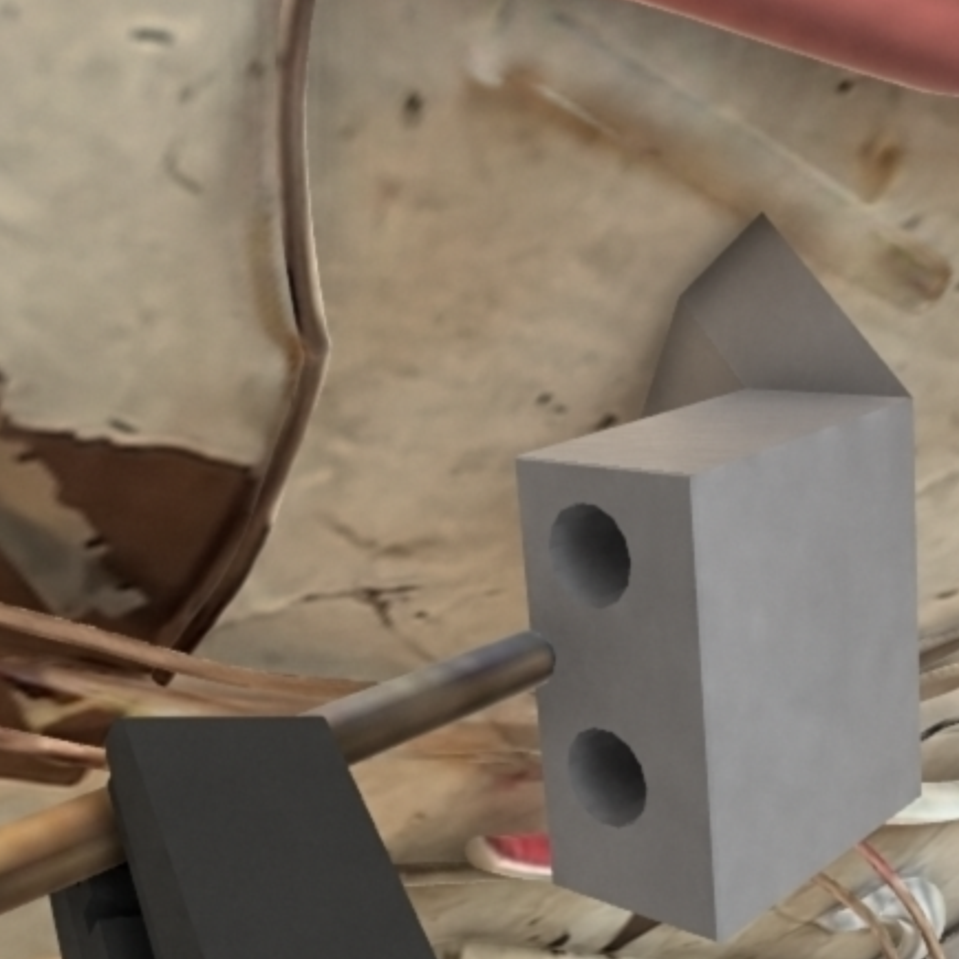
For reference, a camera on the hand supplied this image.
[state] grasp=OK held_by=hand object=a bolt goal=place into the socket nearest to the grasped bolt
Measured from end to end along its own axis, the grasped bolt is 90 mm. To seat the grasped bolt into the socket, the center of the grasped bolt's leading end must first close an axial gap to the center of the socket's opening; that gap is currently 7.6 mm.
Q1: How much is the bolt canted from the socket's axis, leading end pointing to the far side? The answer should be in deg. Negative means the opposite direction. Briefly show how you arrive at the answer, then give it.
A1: Leading end at [539, 655]
50 mm back along its center line: [108, 827]
If it were straight, that would be at [77, 858]
The difference has a component of 35.4 px to the near side
At about 6.34 px/mm, that's 35.4 / 6.34 = 5.6 mm
Its rear end leans asin(5.6 / 50) = 6° that way, so its leading end points to the far side
Final answer: +6
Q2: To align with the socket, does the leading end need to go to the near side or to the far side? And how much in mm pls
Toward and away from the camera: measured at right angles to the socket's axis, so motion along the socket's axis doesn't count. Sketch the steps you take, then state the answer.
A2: Leading end at [539, 655], socket at [588, 555]
Gap along the axis ≈ 7.6 mm
Pushed straight in, it lands at [589, 633]
Its miss has a component of 28.6 px to the far side
Scale that way ≈ 7.14 px/mm
Offset = 28.6 / 7.14 = 4.0 mm
Final answer: 4.0 mm to the near side
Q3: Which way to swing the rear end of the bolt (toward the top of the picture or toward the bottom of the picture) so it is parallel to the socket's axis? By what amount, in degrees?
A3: 2° down
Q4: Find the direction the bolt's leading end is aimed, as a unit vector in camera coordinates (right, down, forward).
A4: [0.59, -0.17, 0.79]
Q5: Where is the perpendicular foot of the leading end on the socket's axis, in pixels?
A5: [537, 575]
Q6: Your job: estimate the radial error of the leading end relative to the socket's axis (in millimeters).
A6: 8.2
